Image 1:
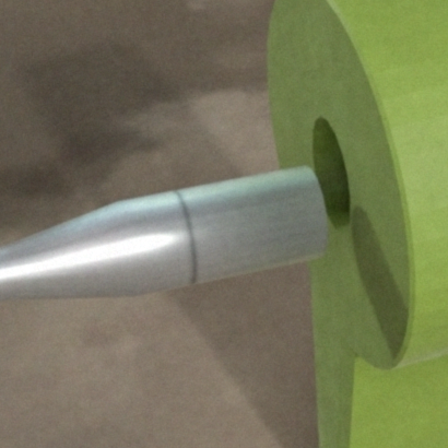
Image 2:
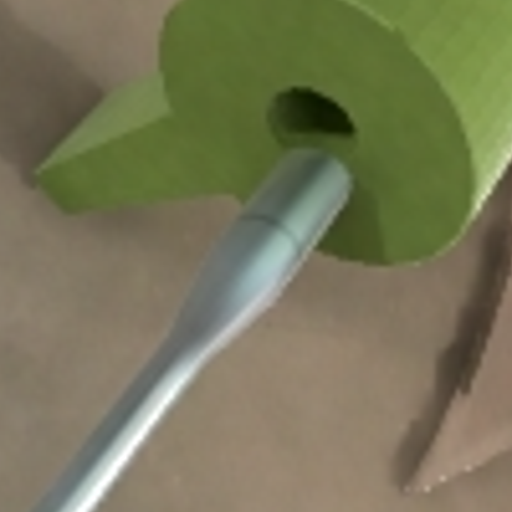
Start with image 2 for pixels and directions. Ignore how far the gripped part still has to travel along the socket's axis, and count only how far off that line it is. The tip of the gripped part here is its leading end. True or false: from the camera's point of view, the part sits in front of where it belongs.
False
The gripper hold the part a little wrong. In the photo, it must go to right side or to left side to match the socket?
Left side
